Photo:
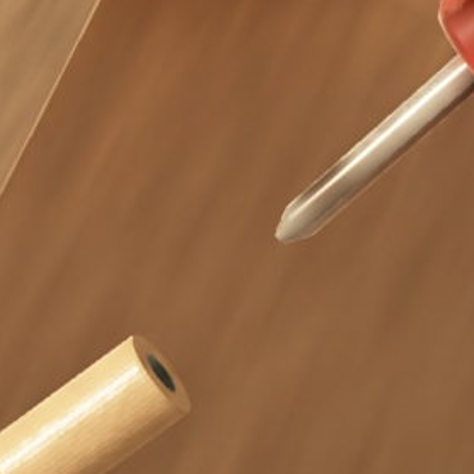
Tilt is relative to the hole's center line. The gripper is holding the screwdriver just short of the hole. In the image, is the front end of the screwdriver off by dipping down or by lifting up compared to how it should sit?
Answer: down

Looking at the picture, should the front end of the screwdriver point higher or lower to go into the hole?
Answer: higher

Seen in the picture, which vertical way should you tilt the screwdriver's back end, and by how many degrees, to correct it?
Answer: Down, 3.4°

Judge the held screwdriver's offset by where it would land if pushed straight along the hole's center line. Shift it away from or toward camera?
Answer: Away

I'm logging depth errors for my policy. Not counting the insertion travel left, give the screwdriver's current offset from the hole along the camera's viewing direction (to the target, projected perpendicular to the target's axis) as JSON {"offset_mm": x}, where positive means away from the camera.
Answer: {"offset_mm": -2}

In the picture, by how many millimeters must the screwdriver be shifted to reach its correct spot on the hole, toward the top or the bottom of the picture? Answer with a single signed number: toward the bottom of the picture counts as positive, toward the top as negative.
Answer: +5 mm

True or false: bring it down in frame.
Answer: True

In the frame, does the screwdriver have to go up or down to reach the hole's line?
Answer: It has to go down in the frame.
